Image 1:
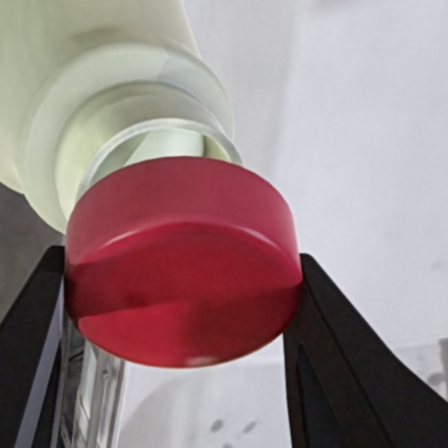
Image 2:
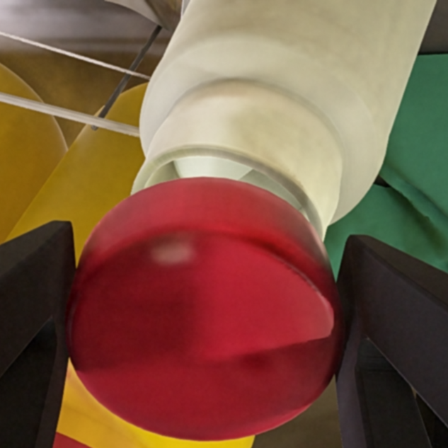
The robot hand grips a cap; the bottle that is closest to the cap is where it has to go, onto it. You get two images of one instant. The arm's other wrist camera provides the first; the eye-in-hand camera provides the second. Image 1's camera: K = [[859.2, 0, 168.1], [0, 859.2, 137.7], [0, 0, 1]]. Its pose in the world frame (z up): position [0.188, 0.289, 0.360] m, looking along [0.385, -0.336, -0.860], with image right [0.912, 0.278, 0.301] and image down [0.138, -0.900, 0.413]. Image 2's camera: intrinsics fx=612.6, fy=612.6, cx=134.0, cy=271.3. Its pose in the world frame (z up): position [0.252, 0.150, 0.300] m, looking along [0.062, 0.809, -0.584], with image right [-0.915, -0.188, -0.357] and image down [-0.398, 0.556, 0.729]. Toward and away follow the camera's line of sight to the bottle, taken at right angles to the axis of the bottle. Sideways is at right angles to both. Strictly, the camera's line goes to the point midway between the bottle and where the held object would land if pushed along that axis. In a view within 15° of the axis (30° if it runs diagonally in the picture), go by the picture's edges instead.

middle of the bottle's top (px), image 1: (161, 200)
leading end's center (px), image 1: (180, 238)
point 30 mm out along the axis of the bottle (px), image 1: (219, 294)
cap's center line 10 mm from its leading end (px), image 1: (182, 285)
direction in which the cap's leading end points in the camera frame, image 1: [-0.02, -0.66, 0.75]
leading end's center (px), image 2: (201, 291)
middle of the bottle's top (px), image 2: (220, 228)
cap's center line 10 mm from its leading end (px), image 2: (201, 332)
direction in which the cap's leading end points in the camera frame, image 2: [0.10, -0.55, 0.83]
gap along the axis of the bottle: 13.5 mm
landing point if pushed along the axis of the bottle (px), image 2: (225, 230)
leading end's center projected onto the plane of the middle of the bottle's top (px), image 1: (157, 200)

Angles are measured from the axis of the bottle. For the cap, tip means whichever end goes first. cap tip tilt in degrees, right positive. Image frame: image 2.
-12

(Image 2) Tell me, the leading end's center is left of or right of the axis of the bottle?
right

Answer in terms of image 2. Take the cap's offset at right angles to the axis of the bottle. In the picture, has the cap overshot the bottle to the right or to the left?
It has overshot to the right.

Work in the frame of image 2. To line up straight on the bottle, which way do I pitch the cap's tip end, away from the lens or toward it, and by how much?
Toward the lens, 20°

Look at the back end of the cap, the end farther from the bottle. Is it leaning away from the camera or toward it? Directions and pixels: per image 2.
Toward it

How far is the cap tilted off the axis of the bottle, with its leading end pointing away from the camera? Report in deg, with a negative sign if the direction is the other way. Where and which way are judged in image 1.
-7

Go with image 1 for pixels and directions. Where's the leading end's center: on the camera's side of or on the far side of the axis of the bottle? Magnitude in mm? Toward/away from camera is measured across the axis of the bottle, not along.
0.6 mm to the camera's side

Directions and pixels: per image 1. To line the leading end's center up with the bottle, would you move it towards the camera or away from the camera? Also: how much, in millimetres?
0.6 mm away
